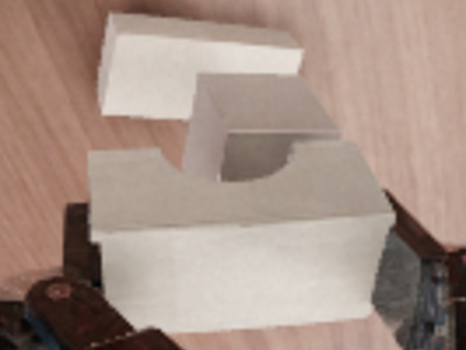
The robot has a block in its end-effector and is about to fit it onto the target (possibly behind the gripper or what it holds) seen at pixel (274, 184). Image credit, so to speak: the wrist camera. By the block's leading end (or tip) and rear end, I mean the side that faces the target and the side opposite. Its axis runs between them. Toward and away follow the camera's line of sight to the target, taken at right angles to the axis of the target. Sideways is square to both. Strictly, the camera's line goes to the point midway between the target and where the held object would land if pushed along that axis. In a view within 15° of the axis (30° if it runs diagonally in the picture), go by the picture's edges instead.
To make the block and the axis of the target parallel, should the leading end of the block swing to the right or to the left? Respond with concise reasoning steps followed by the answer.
Leading end at (221, 197)
20 mm back along its center line: (236, 252)
If it were straight, that would be at (244, 254)
The difference has a component of 6.6 px to the left
At about 4.72 px/mm, that's 6.6 / 4.72 = 1.4 mm
Its rear end leans asin(1.4 / 20) = 4° that way, so its leading end points to the right
Answer: Left
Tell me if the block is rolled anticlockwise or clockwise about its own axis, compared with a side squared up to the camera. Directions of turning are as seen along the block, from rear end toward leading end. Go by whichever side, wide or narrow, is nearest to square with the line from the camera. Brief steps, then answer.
Across its leading end, its midline runs from (89, 202) to (345, 189)
Square to the camera, that would run from (95, 232) to (345, 160)
So it's rolled about 17° clockwise
Answer: Clockwise
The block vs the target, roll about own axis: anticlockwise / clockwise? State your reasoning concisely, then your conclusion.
Across its leading end, its midline runs from (89, 202) to (345, 189)
Matched to the target, that would run from (89, 191) to (342, 200)
So it's rolled about 6° anticlockwise
Answer: Anticlockwise
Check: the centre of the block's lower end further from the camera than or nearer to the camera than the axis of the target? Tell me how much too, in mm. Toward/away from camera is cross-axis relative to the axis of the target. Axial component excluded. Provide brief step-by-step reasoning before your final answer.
Leading end at (221, 197), target at (274, 184)
Gap along the axis ≈ 3.5 mm
Pushed straight on, it lands at (217, 187)
Its miss has a component of 21.6 px nearer to the camera
Scale that way ≈ 3.13 px/mm
Offset = 21.6 / 3.13 = 6.9 mm
Answer: 6.9 mm nearer
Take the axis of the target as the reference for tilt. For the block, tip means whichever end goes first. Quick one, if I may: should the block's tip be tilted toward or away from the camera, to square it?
Toward
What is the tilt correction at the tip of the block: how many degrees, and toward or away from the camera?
4° toward the camera
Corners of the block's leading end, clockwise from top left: (87, 149), (354, 138), (335, 237), (91, 251)
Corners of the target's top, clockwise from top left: (227, 131), (344, 131), (314, 230), (205, 234)
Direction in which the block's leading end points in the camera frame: [-0.06, -0.51, 0.86]
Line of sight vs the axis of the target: 42°
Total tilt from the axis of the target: 6°
